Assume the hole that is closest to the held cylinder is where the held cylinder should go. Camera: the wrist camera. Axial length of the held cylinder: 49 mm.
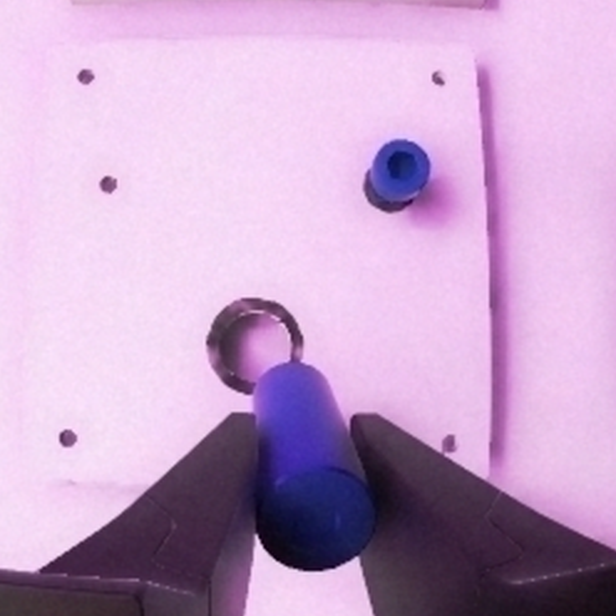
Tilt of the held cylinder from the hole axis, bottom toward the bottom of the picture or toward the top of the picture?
Up
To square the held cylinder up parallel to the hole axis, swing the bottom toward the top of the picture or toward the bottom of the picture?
Down
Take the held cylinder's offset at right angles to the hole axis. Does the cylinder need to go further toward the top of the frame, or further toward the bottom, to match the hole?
Further toward the top
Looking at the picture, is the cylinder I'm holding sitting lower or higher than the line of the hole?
lower
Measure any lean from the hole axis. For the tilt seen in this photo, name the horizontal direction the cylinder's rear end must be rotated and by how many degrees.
Left, 2°
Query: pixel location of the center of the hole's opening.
(255, 346)
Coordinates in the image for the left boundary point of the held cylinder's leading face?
(251, 400)
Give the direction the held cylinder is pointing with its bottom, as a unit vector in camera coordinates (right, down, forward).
[-0.01, -0.13, 0.99]
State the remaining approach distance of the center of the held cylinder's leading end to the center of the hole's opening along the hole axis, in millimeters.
Can't tell exactly from nearly end-on: probably 21 to 38 mm. A side view would settle it.
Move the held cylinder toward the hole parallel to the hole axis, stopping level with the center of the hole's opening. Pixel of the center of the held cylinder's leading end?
(288, 394)
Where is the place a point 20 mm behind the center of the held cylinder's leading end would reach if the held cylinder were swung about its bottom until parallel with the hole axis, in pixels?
(296, 406)
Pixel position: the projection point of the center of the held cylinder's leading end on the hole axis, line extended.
(252, 342)
